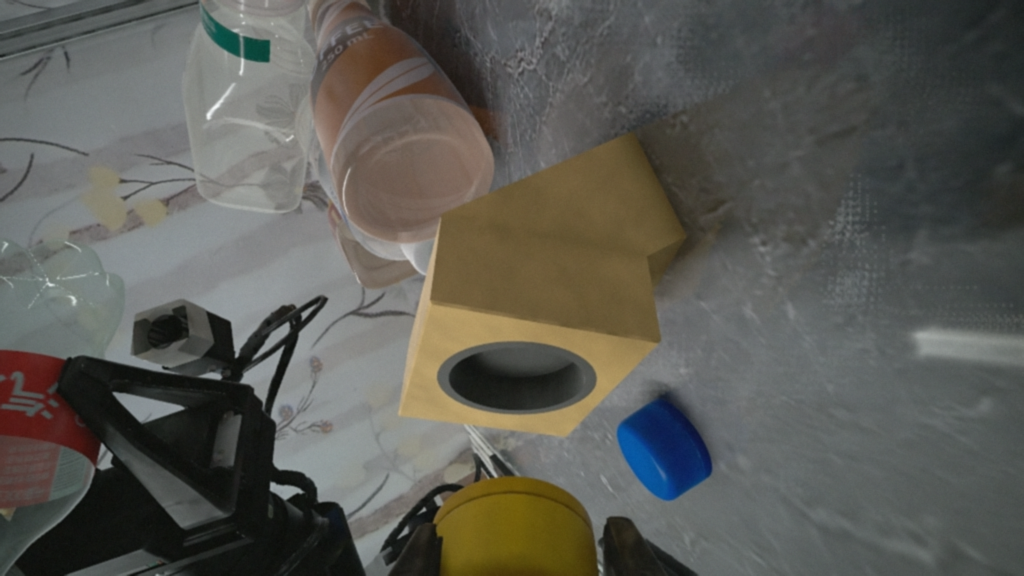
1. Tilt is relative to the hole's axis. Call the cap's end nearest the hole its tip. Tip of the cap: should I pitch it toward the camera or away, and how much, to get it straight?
Toward, 28°
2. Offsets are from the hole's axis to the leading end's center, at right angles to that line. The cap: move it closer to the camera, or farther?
Farther
